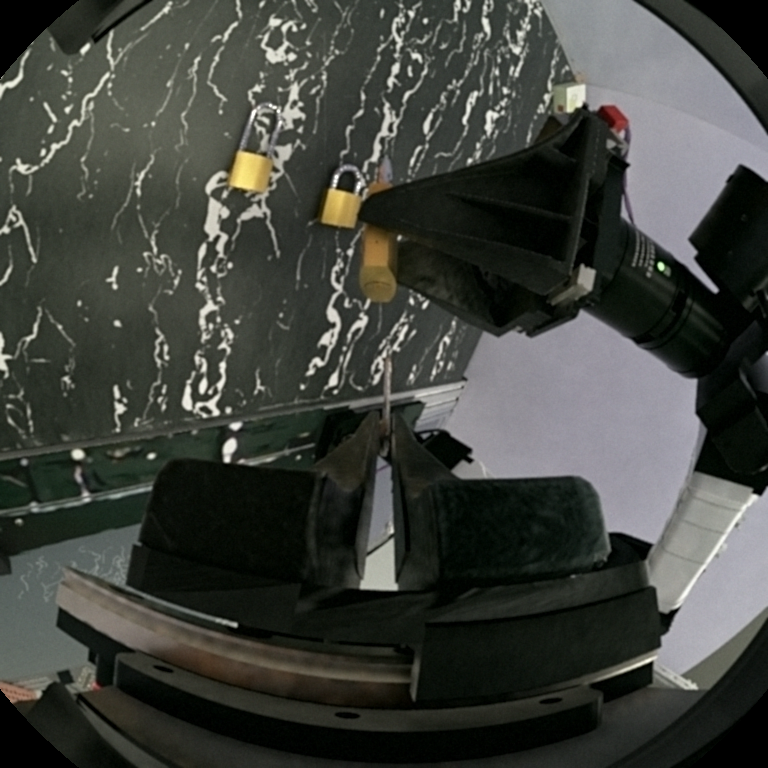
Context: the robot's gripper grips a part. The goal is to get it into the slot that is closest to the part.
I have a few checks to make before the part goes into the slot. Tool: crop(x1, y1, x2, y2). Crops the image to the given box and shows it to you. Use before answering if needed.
crop(310, 260, 520, 470)
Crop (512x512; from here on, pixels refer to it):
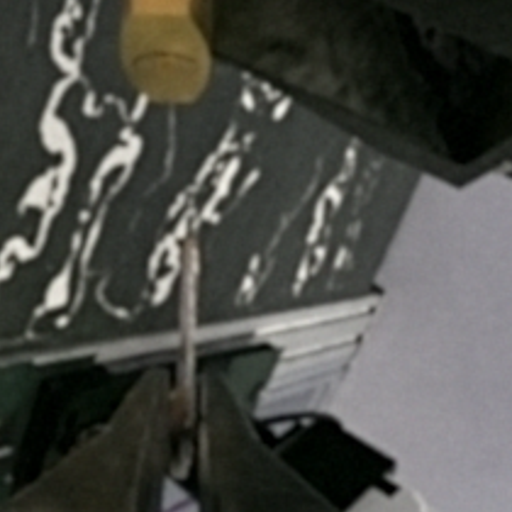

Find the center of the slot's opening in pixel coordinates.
(165, 66)

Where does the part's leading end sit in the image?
(191, 238)

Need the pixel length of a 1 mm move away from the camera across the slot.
1.8

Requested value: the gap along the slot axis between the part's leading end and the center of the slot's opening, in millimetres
31.4

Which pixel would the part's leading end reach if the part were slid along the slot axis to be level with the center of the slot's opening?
(199, 63)

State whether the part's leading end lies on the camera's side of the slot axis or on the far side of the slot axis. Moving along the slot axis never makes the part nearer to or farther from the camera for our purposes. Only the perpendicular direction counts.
camera's side

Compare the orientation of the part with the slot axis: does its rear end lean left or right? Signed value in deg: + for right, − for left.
0

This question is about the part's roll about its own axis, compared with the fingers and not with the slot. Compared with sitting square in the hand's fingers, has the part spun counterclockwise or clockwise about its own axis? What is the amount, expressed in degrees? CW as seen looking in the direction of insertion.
Hard to tell from this view: somewhere between 5° clockwise and 32° counterclockwise. I'd look again from closer, or from another side.

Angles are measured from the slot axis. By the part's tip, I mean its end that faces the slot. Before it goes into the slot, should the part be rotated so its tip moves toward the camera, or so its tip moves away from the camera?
It should be rotated so its tip moves away from the camera.

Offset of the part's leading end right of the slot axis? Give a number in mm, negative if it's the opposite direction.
+6.0

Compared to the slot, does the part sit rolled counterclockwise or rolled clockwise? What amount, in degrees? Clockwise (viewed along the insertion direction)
Unclear from this view: probably between 15° clockwise and 22° counterclockwise. A closer look or another angle would help.

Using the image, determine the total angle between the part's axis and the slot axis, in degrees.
7
